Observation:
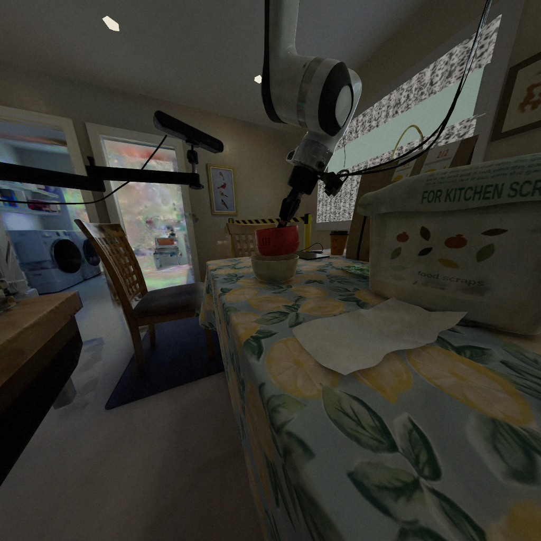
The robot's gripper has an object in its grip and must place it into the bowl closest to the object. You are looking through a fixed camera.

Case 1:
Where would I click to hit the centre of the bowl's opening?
[274, 256]
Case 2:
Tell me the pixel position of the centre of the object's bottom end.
[278, 252]
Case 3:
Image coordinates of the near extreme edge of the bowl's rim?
[273, 261]
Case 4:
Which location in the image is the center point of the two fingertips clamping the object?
[279, 231]
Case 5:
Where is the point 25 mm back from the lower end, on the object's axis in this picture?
[277, 243]
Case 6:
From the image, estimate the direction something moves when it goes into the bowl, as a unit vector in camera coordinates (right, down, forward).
[0.03, 0.97, 0.25]
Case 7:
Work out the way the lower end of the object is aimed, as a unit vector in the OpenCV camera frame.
[0.11, 0.96, 0.27]
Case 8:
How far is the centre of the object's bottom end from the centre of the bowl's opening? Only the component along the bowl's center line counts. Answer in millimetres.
Can't tell exactly at this size: probably 0 to 36 mm. A closer look would settle it.
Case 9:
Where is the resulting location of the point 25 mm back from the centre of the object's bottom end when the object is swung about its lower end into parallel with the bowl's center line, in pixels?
[278, 243]
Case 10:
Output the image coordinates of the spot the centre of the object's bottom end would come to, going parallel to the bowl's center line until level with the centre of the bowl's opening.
[278, 256]
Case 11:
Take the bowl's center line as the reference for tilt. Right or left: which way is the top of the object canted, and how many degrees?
Left, 5 degrees
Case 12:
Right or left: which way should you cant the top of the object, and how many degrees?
Right, 5 degrees
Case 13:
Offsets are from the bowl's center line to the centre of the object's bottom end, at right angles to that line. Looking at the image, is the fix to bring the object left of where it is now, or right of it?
The fix is to bring it left.
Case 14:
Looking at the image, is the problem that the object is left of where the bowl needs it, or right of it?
It's right of it.
